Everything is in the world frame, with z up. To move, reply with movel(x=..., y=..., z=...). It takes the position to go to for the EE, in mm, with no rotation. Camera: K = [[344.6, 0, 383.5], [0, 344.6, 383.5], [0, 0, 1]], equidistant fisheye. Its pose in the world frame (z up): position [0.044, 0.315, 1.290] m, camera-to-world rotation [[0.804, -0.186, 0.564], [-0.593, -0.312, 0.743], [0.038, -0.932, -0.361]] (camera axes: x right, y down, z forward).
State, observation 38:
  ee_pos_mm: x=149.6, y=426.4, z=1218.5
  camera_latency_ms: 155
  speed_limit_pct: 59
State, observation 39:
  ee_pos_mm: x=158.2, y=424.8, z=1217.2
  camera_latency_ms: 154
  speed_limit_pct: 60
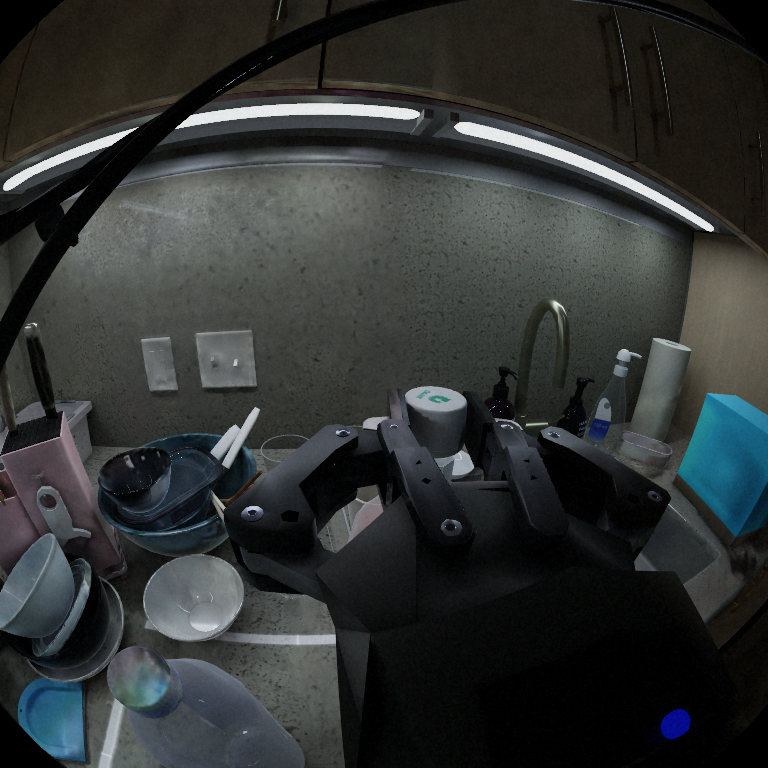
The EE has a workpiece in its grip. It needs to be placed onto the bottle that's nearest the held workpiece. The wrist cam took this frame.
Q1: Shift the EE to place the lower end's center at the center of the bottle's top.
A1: movel(x=167.3, y=432.7, z=1201.6)
